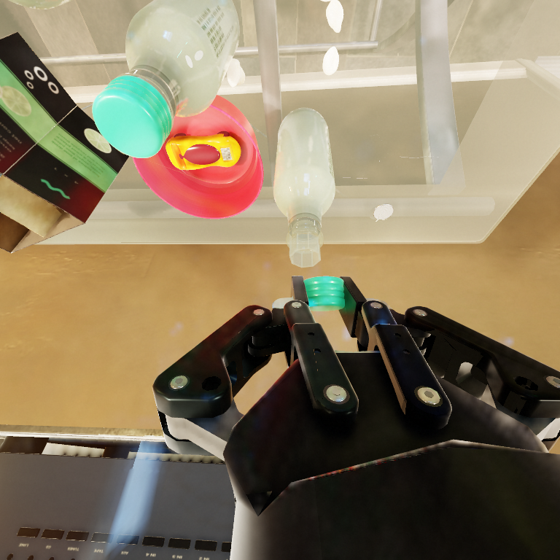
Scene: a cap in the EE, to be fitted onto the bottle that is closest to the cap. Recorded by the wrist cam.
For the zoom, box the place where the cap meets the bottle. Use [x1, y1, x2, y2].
[270, 220, 380, 330]
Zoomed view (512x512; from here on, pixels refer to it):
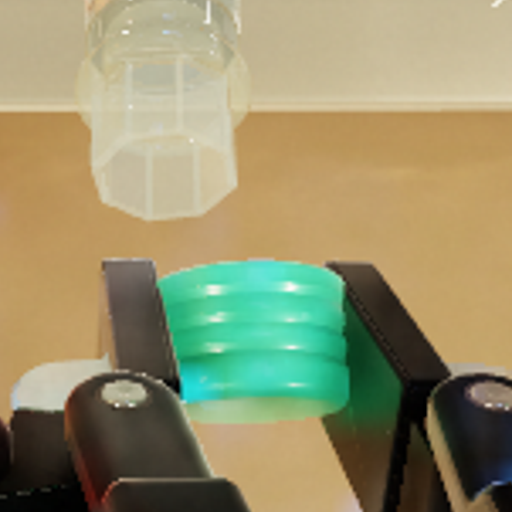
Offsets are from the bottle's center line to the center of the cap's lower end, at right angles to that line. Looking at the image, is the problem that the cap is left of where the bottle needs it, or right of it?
It's right of it.
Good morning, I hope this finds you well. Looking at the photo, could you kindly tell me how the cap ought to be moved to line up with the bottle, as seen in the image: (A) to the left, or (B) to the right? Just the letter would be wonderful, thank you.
A
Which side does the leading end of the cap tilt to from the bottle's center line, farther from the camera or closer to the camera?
Closer
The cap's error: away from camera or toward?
Away from the camera.
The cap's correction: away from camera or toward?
Toward the camera.
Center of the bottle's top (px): (164, 176)
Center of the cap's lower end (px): (244, 284)
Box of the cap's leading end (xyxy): [146, 258, 344, 307]
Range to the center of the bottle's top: 17.0 cm
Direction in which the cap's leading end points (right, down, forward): [-0.01, -0.97, 0.26]
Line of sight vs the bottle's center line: 50°
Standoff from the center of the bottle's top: 15 mm
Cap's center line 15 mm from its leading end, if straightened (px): (250, 382)
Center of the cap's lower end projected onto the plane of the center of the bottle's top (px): (238, 194)
